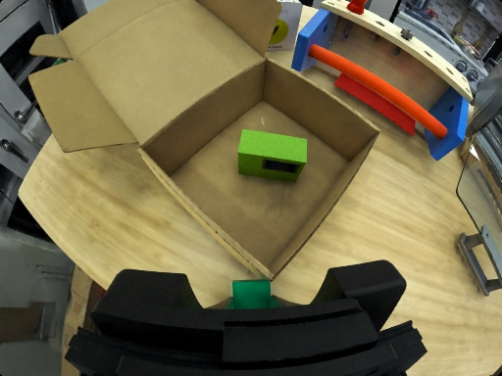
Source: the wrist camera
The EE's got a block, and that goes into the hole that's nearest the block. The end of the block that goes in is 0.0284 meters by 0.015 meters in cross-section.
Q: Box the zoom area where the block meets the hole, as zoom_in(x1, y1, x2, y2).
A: zoom_in(150, 120, 370, 340)
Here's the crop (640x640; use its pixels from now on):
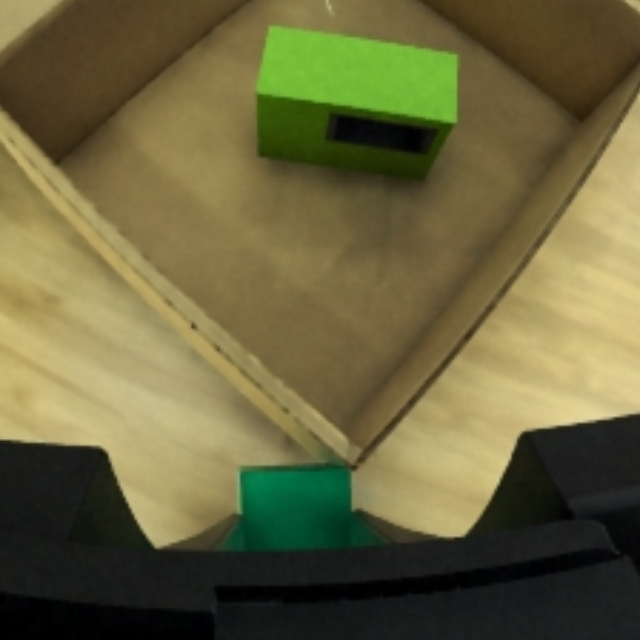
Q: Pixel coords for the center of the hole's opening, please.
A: (380, 134)
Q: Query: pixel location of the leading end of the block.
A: (292, 467)
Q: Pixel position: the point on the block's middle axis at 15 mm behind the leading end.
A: (293, 521)
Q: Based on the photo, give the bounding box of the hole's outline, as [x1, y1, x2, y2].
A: [333, 115, 430, 152]
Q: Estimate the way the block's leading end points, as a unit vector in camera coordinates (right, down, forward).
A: [-0.03, -0.95, 0.32]
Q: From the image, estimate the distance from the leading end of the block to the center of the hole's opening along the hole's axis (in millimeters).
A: 104.8
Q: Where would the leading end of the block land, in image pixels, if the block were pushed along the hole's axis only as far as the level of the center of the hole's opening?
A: (339, 118)
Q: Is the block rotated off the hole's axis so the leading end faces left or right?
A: Left
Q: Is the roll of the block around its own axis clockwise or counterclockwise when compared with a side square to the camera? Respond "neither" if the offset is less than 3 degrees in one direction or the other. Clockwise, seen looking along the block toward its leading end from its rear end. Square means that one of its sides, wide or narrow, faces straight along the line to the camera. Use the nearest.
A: Clockwise
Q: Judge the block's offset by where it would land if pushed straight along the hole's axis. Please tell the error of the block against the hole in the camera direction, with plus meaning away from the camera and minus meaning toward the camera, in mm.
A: -7.6 mm
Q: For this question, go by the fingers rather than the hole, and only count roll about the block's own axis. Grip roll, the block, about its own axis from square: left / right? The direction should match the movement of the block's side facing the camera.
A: Right
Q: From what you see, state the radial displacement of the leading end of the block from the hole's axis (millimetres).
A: 15.4
